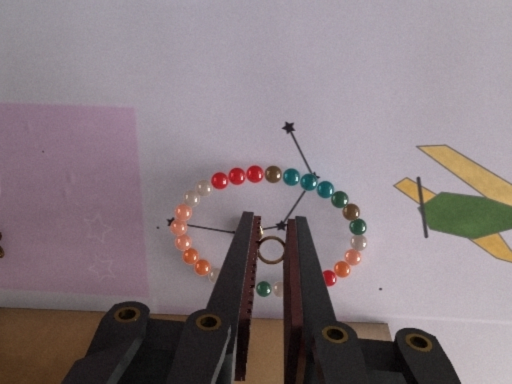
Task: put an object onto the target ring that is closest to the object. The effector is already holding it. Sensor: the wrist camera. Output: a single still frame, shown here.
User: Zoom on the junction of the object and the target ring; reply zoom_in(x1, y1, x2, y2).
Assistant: zoom_in(220, 180, 330, 290)
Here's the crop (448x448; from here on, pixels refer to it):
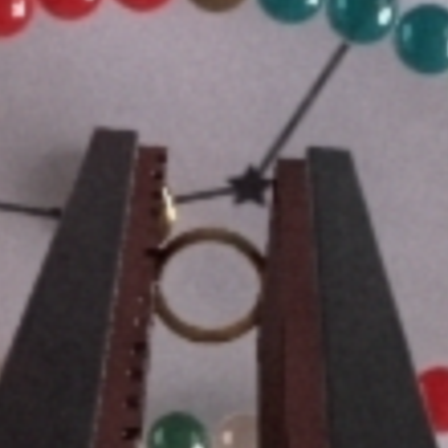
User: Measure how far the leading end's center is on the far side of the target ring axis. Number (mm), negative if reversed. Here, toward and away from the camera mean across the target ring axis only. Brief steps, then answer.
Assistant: Leading end at (206, 281), target ring at (120, 218)
Gap along the axis ≈ 17.4 mm
Pushed straight on, it lands at (211, 207)
Its miss has a component of 21.6 px towards the camera
Scale that way ≈ 8.01 px/mm
Offset = 21.6 / 8.01 = 2.7 mm
Final answer: -2.7
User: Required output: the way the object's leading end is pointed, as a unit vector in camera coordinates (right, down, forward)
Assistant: [0.05, -0.30, 0.95]
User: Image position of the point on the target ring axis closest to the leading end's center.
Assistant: (107, 293)
